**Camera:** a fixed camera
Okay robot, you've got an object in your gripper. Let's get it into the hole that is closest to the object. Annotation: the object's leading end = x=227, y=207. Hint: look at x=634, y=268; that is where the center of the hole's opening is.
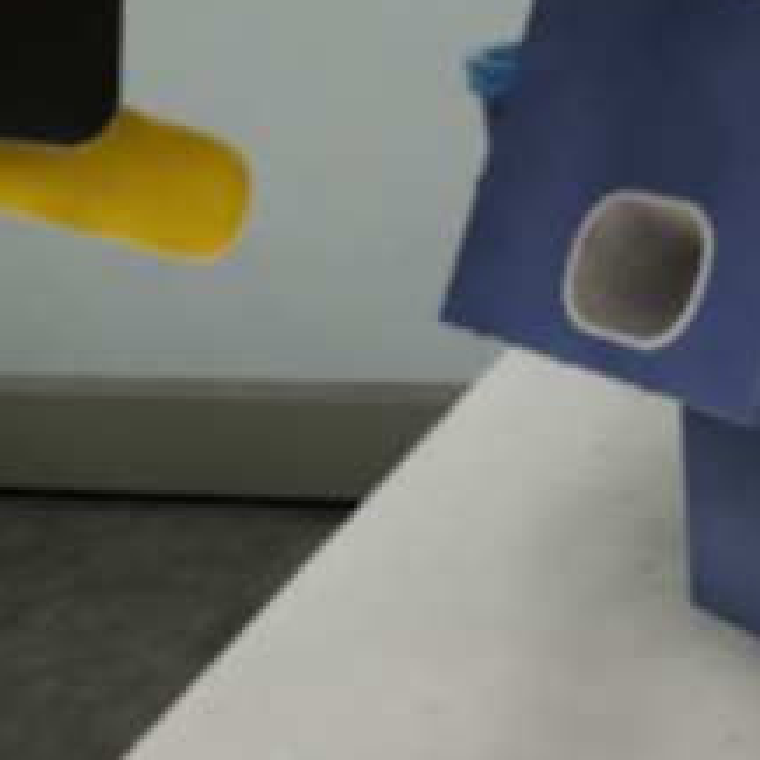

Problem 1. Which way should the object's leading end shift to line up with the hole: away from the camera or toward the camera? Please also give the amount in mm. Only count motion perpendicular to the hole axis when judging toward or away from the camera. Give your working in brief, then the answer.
Leading end at x=227, y=207, hole at x=634, y=268
Gap along the axis ≈ 34.8 mm
Pushed straight in, it lands at x=555, y=316
Its miss has a component of 58.9 px away from the camera
Scale that way ≈ 6.76 px/mm
Offset = 58.9 / 6.76 = 8.7 mm
Answer: 8.7 mm toward
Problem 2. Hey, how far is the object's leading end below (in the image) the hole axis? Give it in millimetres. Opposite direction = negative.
7.1
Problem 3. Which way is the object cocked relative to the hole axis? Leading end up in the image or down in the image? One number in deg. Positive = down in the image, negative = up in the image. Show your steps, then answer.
Leading end at x=227, y=207
10 mm back along its center line: x=95, y=167
If it were straight, that would be at x=96, y=163
The difference has a component of 4.7 px down in the image
At about 13.86 px/mm, that's 4.7 / 13.86 = 0.3 mm
Its back end leans asin(0.3 / 10) = 2° that way, so its leading end points up in the image
Answer: -2
